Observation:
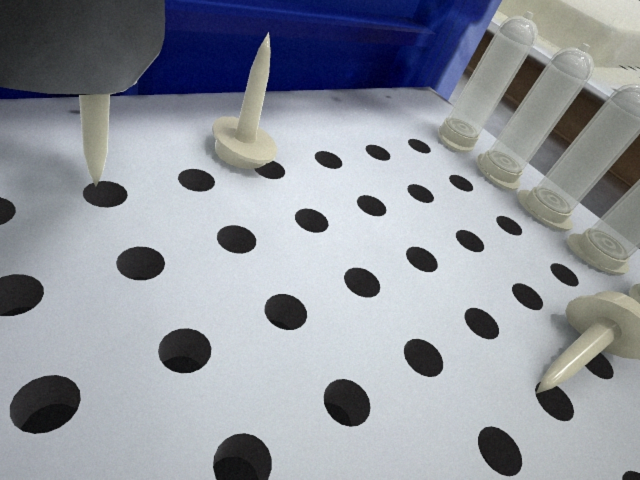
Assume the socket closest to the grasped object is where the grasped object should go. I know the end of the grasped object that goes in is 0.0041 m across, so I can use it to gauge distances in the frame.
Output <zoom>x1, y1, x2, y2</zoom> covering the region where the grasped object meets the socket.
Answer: <zoom>0, 70, 170, 240</zoom>
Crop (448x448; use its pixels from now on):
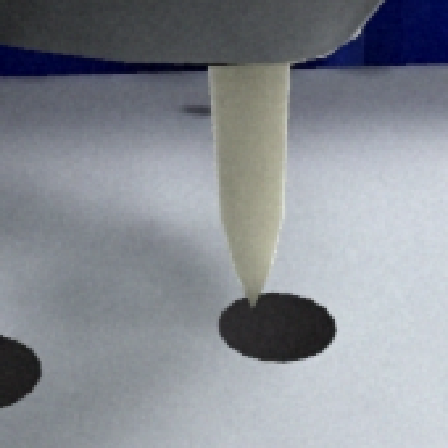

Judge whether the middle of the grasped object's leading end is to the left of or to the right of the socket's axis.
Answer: left

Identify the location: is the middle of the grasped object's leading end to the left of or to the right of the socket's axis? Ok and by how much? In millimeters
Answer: left, 2.1 mm

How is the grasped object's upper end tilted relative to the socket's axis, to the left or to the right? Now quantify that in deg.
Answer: right, 1°
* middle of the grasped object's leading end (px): (253, 309)
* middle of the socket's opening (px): (278, 326)
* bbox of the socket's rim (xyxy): [218, 292, 336, 362]
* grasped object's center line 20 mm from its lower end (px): (250, 125)
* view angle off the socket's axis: 49°
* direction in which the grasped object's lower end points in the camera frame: [-0.32, 0.68, 0.66]
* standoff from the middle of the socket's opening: 1.7 mm
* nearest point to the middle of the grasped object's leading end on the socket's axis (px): (278, 313)
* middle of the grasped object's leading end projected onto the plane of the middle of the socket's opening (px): (253, 322)
